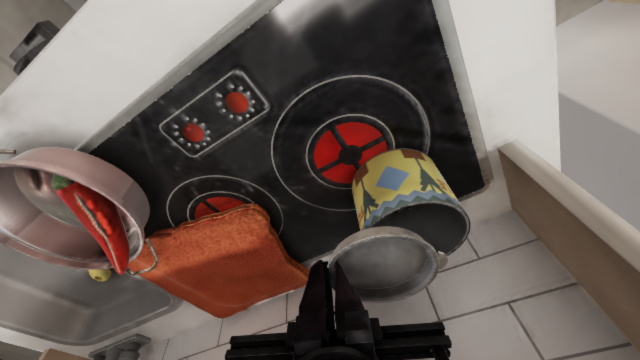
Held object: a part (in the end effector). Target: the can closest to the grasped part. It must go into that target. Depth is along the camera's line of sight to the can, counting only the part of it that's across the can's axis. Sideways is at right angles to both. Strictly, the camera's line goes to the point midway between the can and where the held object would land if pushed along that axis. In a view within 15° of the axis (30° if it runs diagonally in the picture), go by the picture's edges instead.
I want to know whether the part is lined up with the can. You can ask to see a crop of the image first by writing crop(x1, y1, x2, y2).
crop(210, 70, 500, 360)
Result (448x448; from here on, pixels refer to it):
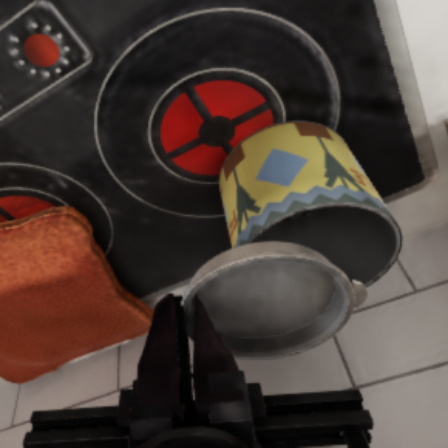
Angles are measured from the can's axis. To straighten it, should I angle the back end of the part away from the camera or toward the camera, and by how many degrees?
Away from the camera, 3.3 degrees
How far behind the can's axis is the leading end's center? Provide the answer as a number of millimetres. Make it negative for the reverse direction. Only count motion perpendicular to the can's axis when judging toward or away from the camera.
+2.5
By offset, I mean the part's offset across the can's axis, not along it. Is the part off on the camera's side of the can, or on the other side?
the other side
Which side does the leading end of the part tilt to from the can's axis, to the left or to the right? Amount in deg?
1.0 deg right
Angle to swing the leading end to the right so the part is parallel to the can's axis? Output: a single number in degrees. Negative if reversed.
-1.0
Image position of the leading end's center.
[261, 292]
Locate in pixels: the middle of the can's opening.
[317, 260]
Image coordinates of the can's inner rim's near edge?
[305, 210]
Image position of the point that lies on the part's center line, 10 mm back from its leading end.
[266, 315]
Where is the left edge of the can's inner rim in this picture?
[244, 279]
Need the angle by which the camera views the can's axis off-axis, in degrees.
55.0
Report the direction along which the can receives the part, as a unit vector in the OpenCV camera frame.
[-0.04, -0.63, 0.78]
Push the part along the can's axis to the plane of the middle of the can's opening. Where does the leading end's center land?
[258, 280]
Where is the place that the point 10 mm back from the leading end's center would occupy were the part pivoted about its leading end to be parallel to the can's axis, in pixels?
[267, 315]
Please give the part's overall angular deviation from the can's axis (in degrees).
3.4
